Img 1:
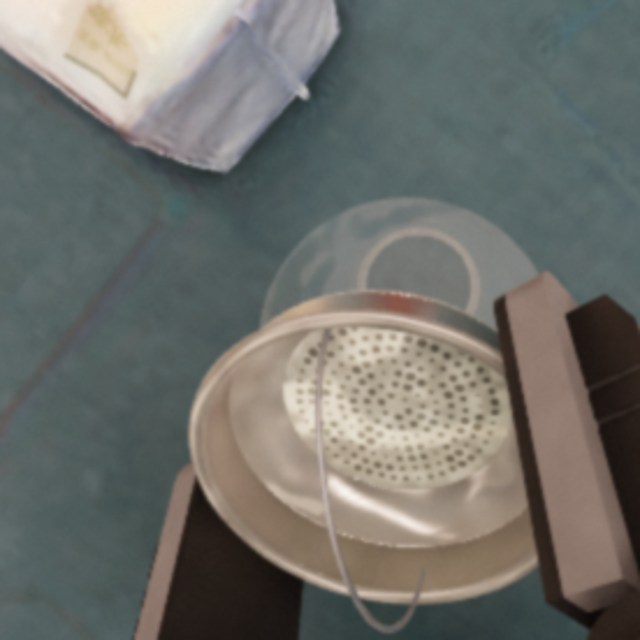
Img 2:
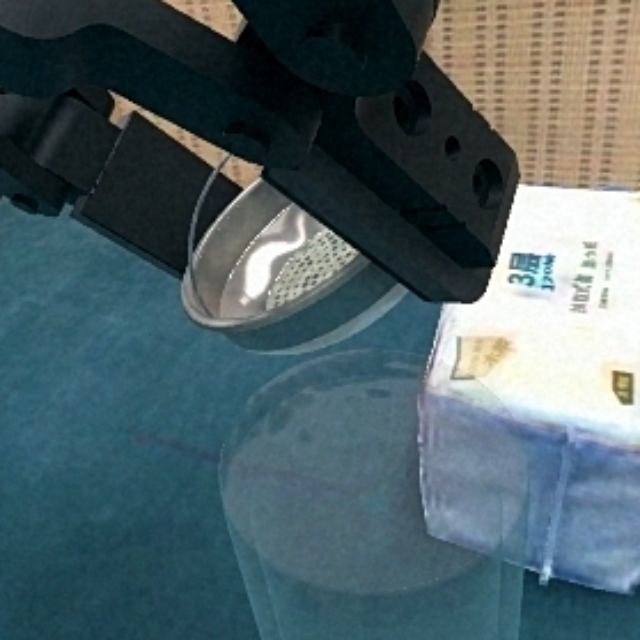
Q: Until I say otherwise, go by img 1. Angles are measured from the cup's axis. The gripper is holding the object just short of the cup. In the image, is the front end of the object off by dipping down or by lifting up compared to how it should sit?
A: up

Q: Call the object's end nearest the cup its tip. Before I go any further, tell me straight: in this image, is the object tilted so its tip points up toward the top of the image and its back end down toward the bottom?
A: Yes

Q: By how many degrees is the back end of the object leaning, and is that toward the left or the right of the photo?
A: 6°, toward the left.

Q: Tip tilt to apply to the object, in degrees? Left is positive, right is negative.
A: +6°

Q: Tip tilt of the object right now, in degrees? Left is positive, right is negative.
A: -6°
